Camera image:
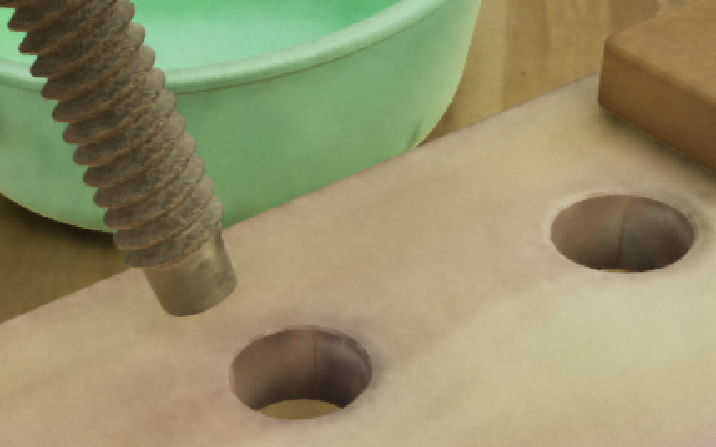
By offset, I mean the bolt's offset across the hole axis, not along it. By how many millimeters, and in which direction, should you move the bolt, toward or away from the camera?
4 mm toward the camera

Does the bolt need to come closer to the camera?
Yes.

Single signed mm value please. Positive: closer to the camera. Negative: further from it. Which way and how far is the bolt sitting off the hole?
-4

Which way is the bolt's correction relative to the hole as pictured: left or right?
Right

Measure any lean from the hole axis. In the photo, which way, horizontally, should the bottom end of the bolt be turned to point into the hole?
Left

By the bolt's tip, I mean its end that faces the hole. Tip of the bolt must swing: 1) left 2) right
1

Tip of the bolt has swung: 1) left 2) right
2

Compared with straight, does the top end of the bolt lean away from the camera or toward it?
away

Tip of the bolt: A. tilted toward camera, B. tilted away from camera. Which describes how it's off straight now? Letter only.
A

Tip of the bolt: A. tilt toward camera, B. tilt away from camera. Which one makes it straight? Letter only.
B
